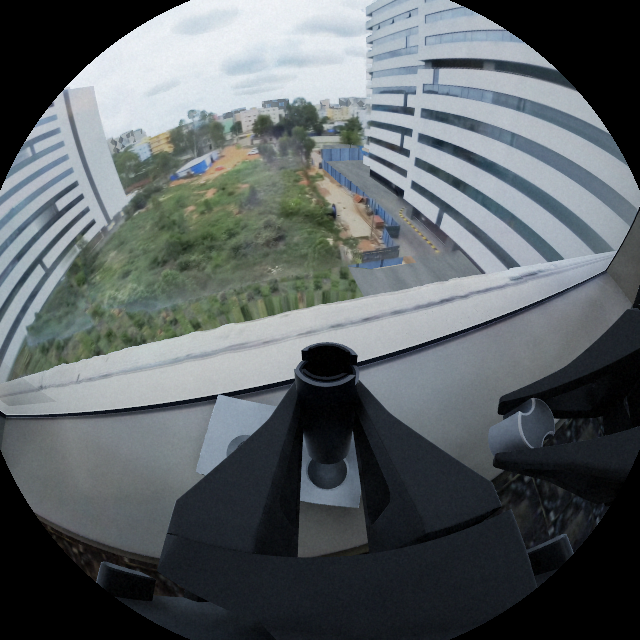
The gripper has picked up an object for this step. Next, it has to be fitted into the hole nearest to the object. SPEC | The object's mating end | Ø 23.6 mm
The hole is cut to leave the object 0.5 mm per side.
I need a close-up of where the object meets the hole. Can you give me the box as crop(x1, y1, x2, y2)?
crop(260, 340, 450, 530)
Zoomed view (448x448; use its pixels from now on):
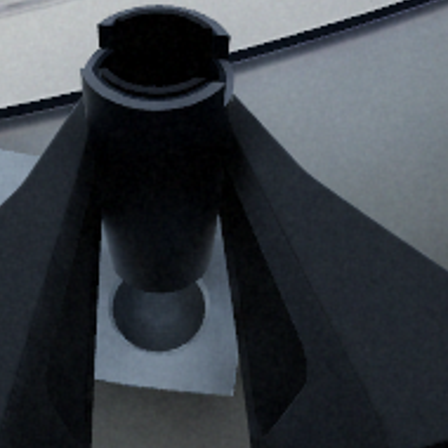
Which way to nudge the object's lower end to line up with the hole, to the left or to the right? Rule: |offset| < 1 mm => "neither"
neither
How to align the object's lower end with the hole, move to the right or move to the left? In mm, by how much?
Left, 0.5 mm
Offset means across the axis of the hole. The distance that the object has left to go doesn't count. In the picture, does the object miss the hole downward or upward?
It misses upward in the picture.
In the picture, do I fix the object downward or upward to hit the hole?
Fix it downward in the picture.
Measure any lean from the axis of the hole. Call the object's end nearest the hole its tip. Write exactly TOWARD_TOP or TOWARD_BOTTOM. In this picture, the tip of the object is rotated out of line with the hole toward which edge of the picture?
TOWARD_BOTTOM
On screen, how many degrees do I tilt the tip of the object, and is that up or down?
20°, up
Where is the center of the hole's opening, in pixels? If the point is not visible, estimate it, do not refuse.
x=158, y=305
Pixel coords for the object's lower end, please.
x=160, y=248
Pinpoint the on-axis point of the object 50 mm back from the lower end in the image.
x=158, y=100
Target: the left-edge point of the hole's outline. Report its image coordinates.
x=107, y=305
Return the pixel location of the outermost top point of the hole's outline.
x=158, y=258
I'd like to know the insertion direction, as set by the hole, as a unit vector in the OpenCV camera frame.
[0.03, 0.63, 0.78]
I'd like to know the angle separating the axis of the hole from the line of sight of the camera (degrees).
3°
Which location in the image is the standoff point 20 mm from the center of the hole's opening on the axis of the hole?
x=158, y=301
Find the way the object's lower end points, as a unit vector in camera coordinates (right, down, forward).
[0.03, 0.85, 0.52]
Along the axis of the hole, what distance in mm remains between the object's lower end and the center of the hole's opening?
Unclear from nearly end-on: probably 3 to 19 mm. A side view would settle it.
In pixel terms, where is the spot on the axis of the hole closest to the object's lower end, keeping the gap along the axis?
x=158, y=303
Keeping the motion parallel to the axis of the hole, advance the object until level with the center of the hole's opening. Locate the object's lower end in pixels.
x=160, y=256
